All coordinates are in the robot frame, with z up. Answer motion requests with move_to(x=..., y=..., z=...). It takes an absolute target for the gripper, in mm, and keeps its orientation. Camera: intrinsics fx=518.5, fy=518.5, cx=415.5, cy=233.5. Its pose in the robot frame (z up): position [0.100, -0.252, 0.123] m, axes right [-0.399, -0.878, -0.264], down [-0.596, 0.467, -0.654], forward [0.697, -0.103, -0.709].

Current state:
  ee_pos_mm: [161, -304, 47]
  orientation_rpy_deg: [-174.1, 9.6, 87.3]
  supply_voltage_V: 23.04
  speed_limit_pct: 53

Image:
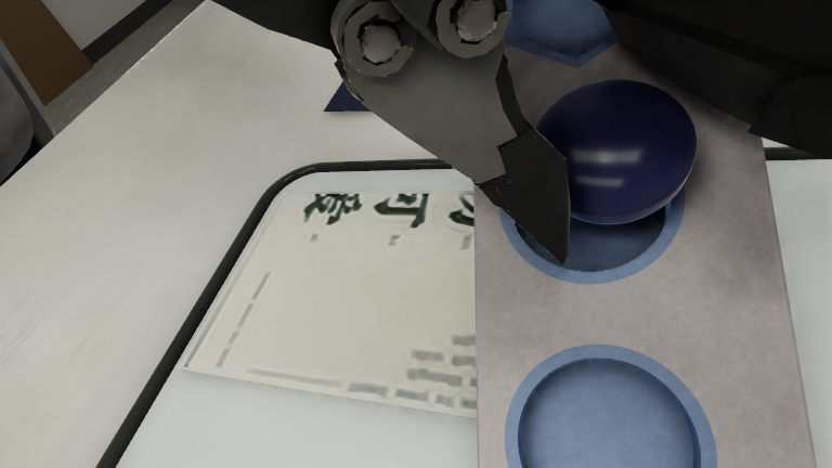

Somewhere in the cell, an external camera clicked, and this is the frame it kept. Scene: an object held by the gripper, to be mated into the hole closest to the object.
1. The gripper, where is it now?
[161, -304, 47]
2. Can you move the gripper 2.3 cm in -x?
move_to(x=138, y=-304, z=47)
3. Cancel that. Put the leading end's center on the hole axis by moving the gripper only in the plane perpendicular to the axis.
move_to(x=159, y=-298, z=45)
